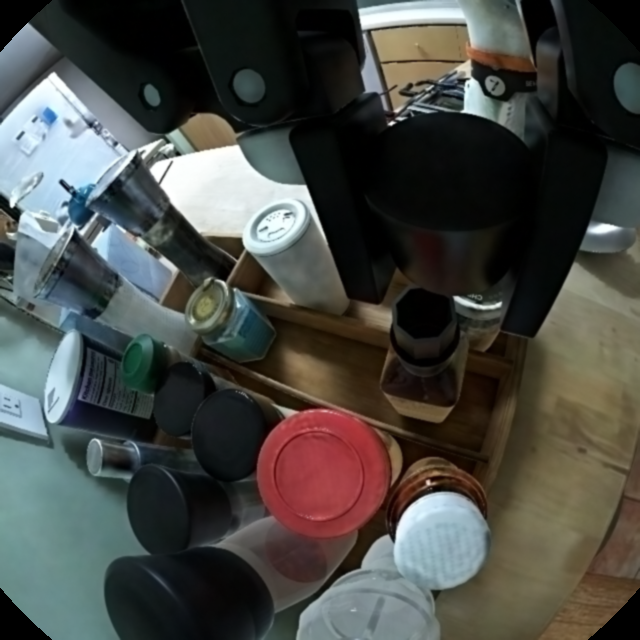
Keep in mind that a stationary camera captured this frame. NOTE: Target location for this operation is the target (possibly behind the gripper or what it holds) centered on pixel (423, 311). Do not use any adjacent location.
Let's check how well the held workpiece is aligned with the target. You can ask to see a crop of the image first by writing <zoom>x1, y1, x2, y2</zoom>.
<zoom>290, 80, 590, 380</zoom>
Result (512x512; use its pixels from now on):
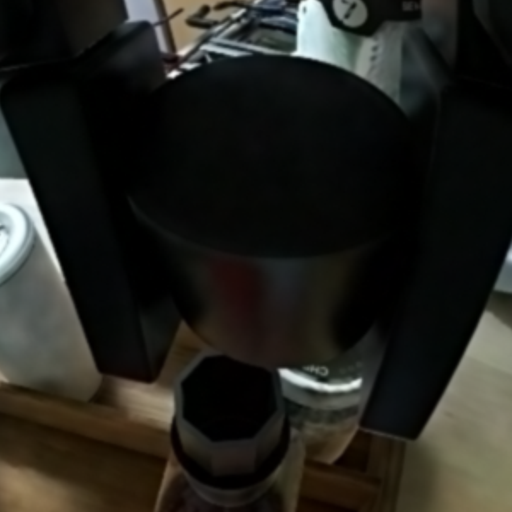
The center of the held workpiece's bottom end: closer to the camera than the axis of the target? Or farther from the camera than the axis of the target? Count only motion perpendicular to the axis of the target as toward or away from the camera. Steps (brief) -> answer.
Leading end at (276, 265), target at (227, 395)
Gap along the axis ≈ 36.8 mm
Pushed straight on, it lands at (266, 403)
Its miss has a component of 6.4 px closer to the camera
Scale that way ≈ 5.03 px/mm
Offset = 6.4 / 5.03 = 1.3 mm
So: Closer
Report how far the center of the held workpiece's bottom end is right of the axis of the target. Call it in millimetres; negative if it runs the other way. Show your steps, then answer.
Leading end at (276, 265), target at (227, 395)
Gap along the axis ≈ 36.8 mm
Pushed straight on, it lands at (266, 403)
Its miss has a component of 38.9 px right
Scale that way ≈ 5.45 px/mm
Offset = 38.9 / 5.45 = 7.1 mm
So: 7.1
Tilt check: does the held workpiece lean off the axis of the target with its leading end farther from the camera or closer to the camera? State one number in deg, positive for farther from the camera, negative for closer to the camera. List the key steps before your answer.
If it were straight, the held workpiece would be seen about 41° from end-on
It's seen about 36° from end-on
Its back end leans 41 - 36 = 5° closer to the camera, so its leading end points farther from the camera
So: 5
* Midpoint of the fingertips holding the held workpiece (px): (268, 342)
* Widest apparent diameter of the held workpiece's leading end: 218 px
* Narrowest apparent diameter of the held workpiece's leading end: 183 px
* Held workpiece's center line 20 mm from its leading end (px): (269, 129)
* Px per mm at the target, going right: 5.4
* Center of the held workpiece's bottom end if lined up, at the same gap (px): (216, 257)
